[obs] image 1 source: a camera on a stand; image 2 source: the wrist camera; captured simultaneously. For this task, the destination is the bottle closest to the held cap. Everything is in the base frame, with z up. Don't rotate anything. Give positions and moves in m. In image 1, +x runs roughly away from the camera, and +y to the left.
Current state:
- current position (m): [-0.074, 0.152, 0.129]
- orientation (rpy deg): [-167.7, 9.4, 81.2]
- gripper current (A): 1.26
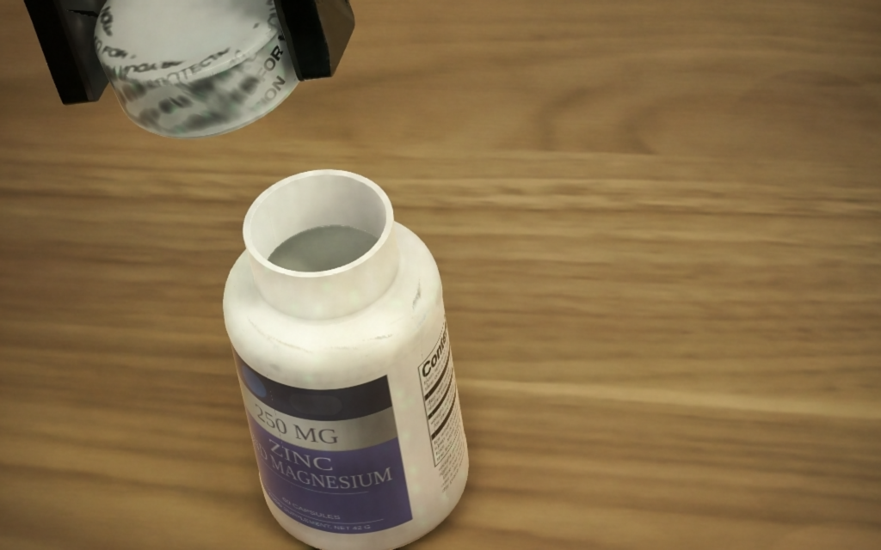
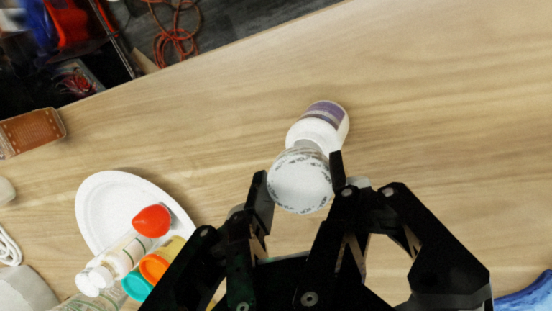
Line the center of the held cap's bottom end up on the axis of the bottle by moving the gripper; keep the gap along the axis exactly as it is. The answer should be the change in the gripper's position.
[0.004, -0.013, 0.000]
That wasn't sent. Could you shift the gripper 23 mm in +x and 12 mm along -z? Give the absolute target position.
[-0.051, 0.152, 0.117]
